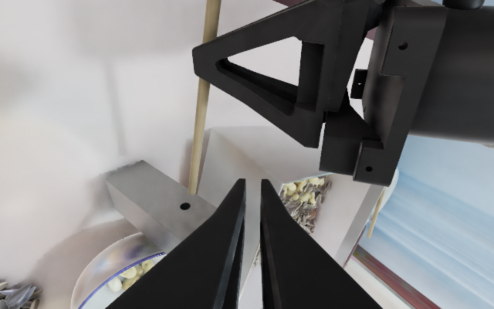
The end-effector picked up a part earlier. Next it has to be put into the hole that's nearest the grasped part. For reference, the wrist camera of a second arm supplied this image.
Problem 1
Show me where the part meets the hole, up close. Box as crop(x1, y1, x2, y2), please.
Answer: crop(140, 140, 240, 240)
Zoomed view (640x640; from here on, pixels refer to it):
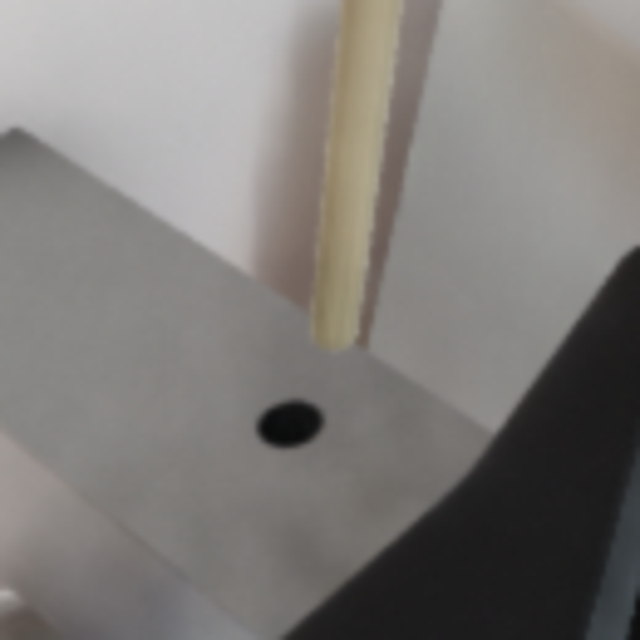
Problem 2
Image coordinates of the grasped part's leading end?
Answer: [332, 339]
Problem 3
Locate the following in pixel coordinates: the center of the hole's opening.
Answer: [290, 424]
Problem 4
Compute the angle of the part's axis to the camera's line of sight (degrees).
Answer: 45 degrees
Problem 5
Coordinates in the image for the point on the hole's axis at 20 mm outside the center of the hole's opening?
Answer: [269, 301]
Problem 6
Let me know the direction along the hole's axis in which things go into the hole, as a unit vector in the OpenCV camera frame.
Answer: [0.00, 0.82, 0.57]
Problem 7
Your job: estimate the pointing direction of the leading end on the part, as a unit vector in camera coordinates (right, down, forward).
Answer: [-0.19, 0.79, 0.58]
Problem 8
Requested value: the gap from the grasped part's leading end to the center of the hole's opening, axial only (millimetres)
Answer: 11.6 mm
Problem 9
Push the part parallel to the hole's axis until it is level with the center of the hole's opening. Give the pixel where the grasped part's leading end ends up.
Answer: [342, 408]
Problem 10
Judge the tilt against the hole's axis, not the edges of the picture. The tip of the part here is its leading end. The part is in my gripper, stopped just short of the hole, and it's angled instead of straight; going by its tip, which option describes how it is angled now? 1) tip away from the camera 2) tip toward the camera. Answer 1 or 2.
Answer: 1
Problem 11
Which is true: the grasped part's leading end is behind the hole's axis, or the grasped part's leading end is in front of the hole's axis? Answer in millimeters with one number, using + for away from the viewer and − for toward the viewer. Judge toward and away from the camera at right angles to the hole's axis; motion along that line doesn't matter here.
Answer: 0.9
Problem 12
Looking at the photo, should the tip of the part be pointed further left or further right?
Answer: It should be pointed further right.
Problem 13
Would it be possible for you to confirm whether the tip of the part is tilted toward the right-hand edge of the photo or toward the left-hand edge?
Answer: It is tilted toward the left-hand edge.
